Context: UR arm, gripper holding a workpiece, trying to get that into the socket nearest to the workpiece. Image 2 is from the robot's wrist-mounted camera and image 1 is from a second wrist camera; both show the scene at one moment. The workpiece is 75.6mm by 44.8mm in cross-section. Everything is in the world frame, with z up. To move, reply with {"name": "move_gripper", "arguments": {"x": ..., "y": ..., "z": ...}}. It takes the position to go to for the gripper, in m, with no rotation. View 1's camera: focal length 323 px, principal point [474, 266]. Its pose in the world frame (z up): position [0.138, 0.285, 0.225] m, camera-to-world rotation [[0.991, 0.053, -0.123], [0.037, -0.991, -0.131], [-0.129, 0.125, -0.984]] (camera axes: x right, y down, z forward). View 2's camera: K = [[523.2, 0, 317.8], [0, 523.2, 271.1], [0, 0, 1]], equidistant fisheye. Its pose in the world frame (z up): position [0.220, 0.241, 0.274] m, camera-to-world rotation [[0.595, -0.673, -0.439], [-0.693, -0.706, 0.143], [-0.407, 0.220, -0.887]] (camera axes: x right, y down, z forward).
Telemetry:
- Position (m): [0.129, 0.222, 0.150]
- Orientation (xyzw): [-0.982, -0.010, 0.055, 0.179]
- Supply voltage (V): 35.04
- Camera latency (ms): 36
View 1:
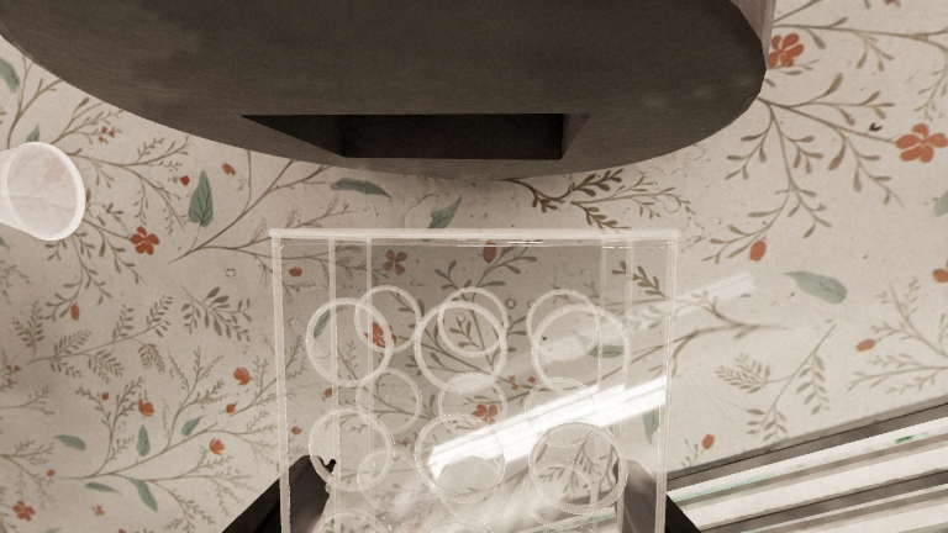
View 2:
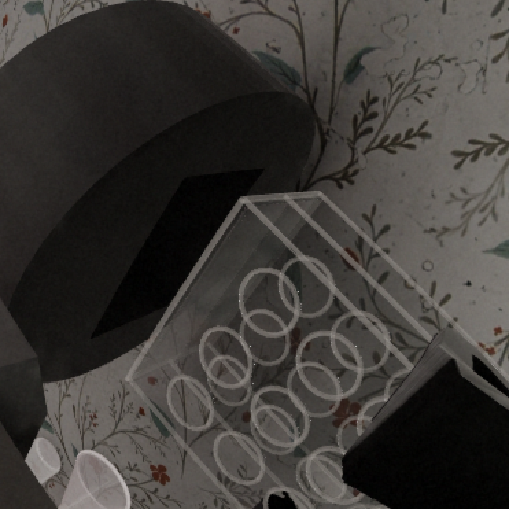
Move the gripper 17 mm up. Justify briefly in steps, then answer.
Now at [0.129, 0.222, 0.150]
Move by [0.000, 0.000, 0.017]
x: 0.129 + 0.000 = 0.129
y: 0.222 + 0.000 = 0.222
z: 0.150 + 0.017 = 0.167
Answer: {"name": "move_gripper", "arguments": {"x": 0.129, "y": 0.222, "z": 0.167}}
